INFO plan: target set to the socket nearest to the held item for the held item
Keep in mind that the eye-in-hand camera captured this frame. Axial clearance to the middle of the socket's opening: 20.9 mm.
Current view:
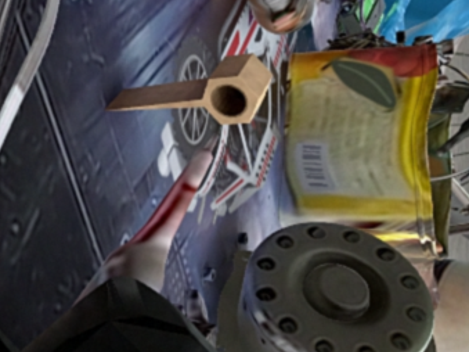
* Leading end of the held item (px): (216, 135)
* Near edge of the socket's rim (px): (236, 88)
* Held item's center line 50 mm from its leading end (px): (149, 248)
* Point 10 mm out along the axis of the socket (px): (218, 117)
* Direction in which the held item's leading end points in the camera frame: [0.45, -0.52, 0.73]
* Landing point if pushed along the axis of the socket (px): (238, 100)
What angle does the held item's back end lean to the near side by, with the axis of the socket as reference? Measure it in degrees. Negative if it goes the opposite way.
0
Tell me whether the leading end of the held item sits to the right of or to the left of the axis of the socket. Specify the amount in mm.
Right, 2.2 mm
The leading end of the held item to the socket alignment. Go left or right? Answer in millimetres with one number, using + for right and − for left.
-2.2
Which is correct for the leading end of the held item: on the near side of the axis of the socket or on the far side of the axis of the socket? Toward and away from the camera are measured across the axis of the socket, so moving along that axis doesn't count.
Near side
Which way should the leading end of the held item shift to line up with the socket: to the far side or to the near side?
Far side
